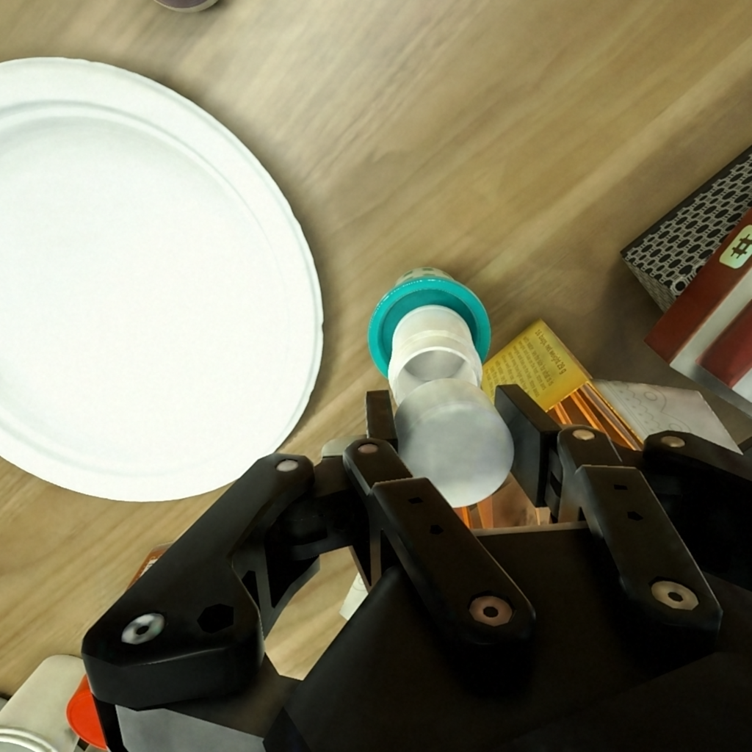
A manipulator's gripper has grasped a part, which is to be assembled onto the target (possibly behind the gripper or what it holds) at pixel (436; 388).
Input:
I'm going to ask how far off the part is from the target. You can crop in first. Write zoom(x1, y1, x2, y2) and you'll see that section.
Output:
zoom(370, 310, 560, 500)
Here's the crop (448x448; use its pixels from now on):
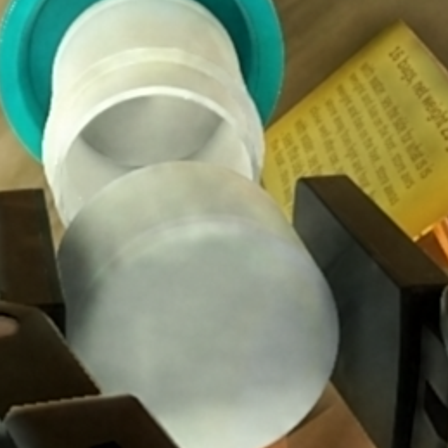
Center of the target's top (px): [156, 185]
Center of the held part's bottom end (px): [175, 277]
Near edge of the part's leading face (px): [159, 162]
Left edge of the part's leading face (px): [52, 299]
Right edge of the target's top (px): [262, 171]
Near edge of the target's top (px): [143, 88]
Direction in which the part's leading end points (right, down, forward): [-0.07, -0.35, 0.93]
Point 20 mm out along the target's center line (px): [165, 248]
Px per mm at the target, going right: 7.0
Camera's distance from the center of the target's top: 18.6 cm
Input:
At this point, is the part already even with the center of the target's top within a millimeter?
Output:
No
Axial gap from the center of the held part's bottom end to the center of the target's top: 1.9 cm
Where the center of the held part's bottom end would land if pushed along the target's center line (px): [166, 216]
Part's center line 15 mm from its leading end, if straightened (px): [183, 335]
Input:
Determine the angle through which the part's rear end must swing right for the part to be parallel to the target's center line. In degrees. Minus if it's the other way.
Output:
-7
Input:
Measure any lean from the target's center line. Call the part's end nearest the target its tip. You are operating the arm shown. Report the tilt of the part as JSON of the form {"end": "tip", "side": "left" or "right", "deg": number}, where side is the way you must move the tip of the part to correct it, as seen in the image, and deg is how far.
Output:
{"end": "tip", "side": "right", "deg": 7}
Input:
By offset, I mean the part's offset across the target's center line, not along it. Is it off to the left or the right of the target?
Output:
right
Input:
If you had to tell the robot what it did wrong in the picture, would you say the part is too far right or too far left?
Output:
I'd say it's too far right.
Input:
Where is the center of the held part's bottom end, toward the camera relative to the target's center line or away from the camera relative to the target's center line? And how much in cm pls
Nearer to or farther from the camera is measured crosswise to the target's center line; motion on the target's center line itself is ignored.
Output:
0.5 cm away
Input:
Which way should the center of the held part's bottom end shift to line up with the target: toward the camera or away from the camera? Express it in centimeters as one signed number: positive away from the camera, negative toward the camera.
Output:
-0.5
